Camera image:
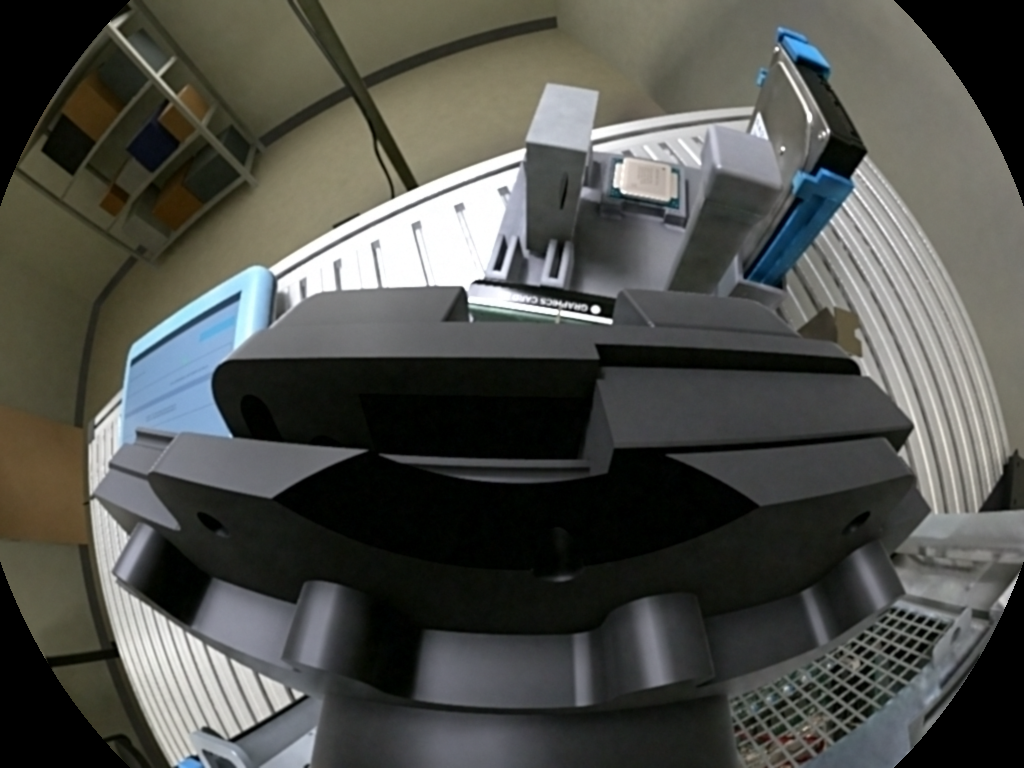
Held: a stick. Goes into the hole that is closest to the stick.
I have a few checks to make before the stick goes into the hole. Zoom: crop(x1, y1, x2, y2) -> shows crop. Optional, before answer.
crop(450, 100, 730, 380)
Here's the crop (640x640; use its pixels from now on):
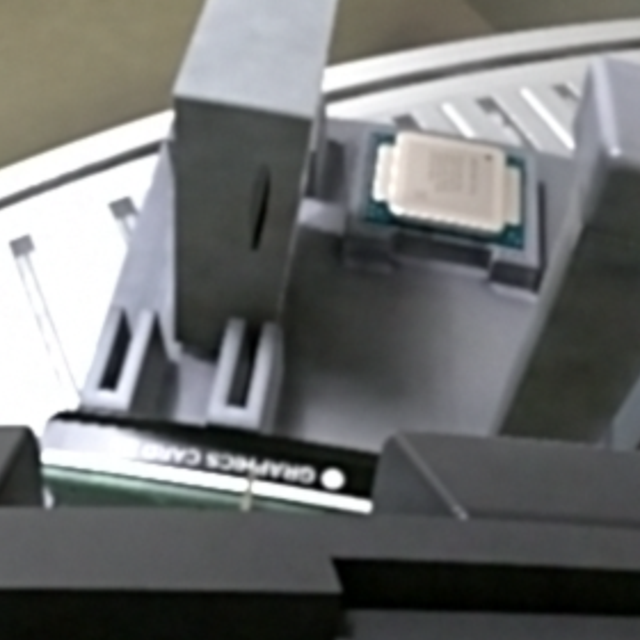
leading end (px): (246, 504)
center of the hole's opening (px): (258, 209)
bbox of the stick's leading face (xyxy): [236, 468, 257, 535]
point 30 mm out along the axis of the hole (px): (236, 302)
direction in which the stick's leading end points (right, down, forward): [0.23, -0.95, 0.22]
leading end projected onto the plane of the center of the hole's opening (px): (308, 198)

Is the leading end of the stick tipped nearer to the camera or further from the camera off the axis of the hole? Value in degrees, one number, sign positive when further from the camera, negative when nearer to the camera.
0

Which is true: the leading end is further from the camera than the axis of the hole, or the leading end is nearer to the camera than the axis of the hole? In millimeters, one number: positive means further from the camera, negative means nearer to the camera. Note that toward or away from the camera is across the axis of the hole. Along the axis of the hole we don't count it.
-8

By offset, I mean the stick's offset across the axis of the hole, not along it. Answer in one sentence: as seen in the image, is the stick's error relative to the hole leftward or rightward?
Its error is rightward.

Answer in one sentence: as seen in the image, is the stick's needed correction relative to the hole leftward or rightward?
Its needed correction is leftward.
